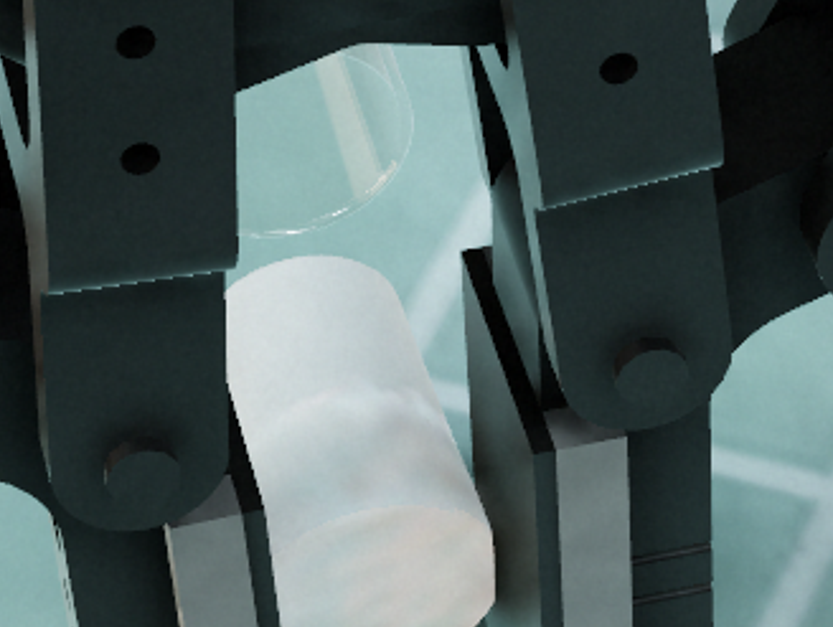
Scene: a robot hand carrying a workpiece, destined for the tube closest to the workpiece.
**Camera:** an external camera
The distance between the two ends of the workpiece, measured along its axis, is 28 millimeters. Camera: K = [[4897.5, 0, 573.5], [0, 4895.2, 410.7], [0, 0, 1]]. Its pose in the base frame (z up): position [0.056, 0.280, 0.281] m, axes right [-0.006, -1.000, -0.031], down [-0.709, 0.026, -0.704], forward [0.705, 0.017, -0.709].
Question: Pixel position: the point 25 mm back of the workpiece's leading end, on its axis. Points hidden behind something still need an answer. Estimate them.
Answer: (366, 565)
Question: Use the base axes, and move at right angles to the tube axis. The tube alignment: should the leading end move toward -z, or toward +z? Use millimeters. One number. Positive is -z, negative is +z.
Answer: -10
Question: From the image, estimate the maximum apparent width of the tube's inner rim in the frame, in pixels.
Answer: 234 px
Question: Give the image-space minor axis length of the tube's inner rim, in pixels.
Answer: 171 px
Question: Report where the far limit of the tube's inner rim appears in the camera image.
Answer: (315, 224)
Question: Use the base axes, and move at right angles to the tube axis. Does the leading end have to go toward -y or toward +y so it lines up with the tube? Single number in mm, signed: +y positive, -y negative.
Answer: -2
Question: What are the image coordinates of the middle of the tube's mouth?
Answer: (289, 143)
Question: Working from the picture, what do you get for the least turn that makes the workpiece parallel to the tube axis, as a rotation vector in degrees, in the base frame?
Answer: [-1, 4, 1]
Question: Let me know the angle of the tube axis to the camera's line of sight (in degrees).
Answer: 43 degrees
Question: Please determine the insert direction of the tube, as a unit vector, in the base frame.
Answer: [0.97, 0.25, 0.00]
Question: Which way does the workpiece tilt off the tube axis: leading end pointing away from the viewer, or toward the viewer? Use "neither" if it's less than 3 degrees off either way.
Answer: Toward
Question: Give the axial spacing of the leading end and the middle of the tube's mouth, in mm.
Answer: 9 mm
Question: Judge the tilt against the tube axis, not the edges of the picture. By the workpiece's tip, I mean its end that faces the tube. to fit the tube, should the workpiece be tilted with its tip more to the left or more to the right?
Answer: left
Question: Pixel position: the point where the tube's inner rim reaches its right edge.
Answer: (400, 107)
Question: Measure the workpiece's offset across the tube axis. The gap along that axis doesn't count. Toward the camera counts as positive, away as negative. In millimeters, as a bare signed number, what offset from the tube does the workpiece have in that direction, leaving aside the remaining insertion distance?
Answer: -10
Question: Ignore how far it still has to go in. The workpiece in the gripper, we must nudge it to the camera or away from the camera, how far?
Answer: To the camera, 10 mm.
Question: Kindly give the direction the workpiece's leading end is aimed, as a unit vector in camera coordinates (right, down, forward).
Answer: [-0.24, -0.73, 0.64]
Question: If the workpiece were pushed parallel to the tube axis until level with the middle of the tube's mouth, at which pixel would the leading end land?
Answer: (274, 244)
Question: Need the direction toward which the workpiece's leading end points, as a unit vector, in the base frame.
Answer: [0.97, 0.23, 0.07]
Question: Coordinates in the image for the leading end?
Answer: (298, 322)
